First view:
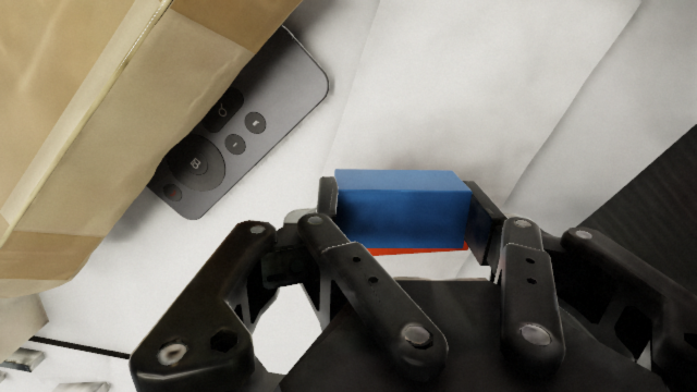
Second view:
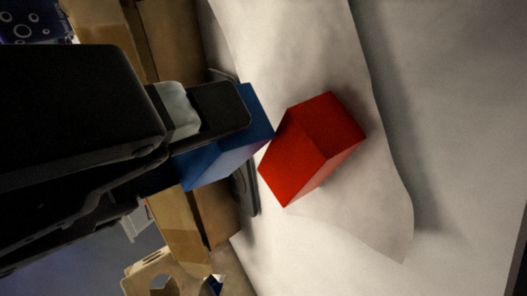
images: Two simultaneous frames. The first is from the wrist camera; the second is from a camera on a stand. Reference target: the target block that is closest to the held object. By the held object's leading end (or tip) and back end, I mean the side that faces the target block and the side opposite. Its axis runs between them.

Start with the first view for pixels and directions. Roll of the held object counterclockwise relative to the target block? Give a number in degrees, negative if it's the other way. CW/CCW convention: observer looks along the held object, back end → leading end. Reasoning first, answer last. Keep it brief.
Across its leading end, its midline runs from (334, 194) to (449, 196)
Matched to the target block, that would run from (335, 205) to (449, 185)
So it's rolled about 11° clockwise
Answer: -11
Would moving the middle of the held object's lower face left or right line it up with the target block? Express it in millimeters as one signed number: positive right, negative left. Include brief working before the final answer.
Leading end at (392, 195), target block at (412, 233)
Gap along the axis ≈ 7.5 mm
Pushed straight on, it lands at (392, 189)
Its miss has a component of 20.4 px left
Scale that way ≈ 1.87 px/mm
Offset = 20.4 / 1.87 = 10.9 mm
Answer: 10.9
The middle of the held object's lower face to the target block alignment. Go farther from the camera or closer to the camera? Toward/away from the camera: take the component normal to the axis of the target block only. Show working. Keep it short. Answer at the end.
The first view: leading end at (392, 195), target block at (412, 233)
The second view: leading end at (237, 135), target block at (284, 165)
Let g be the gap along the axis, d the offset away from the first view's camera, and s the offset to the right in the first view
s ≈ -10.9 mm
In the first view it looks -19.5 mm out along the axis: 0.54 g + 0.84 d + 0.04 s = -19.5
In the second view it looks 13.7 mm out along the axis: 0.87 g - 0.07 d - 0.48 s = 13.7
Solving: g = 7.5 mm, d = -27.5 mm
Answer: Farther
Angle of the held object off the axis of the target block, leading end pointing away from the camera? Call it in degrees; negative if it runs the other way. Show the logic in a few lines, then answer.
Leading end at (392, 195)
20 mm back along its center line: (398, 212)
If it were straight, that would be at (390, 215)
The difference has a component of 2.6 px closer to the camera
At about 1.91 px/mm, that's 2.6 / 1.91 = 1.4 mm
Its back end leans asin(1.4 / 20) = 4° that way, so its leading end points farther from the camera
Answer: 4
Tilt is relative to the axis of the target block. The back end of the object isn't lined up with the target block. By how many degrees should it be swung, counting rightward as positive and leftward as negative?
-10°
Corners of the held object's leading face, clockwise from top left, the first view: (334, 168), (453, 169), (445, 221), (333, 220)
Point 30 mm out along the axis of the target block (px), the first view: (414, 267)
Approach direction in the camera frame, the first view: [0.13, -0.45, 0.88]
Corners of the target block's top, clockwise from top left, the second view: (286, 107), (327, 160), (283, 209), (255, 169)
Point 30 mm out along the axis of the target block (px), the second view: (231, 194)
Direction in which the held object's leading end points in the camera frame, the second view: [0.77, -0.26, 0.58]
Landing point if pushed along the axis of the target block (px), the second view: (249, 130)
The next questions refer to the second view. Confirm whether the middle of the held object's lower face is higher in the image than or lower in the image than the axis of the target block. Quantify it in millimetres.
Higher, 24.1 mm
